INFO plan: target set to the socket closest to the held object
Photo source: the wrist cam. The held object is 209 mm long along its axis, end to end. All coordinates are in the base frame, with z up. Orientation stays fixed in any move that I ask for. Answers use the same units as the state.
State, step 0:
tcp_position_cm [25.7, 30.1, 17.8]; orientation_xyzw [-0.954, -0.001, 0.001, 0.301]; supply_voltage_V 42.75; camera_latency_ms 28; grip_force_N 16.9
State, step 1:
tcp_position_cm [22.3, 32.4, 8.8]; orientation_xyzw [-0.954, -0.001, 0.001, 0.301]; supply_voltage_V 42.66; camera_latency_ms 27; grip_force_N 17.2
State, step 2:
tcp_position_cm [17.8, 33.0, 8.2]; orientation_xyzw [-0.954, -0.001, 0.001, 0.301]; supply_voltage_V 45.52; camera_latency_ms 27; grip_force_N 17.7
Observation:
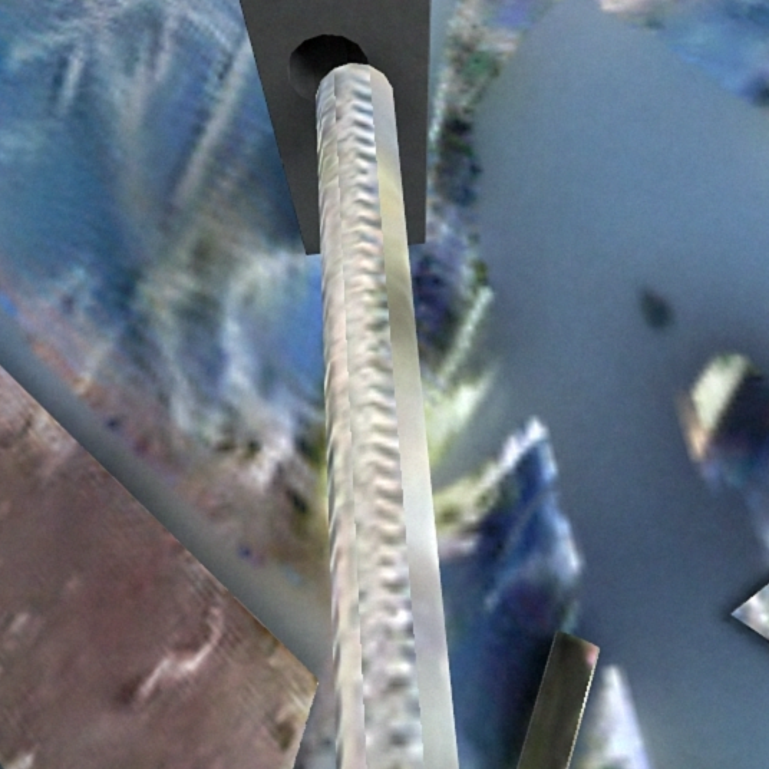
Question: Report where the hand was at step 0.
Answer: [25.7, 30.1, 17.8]
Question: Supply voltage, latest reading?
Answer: 45.52 V
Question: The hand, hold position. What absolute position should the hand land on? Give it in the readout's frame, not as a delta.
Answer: [17.8, 33.0, 8.2]
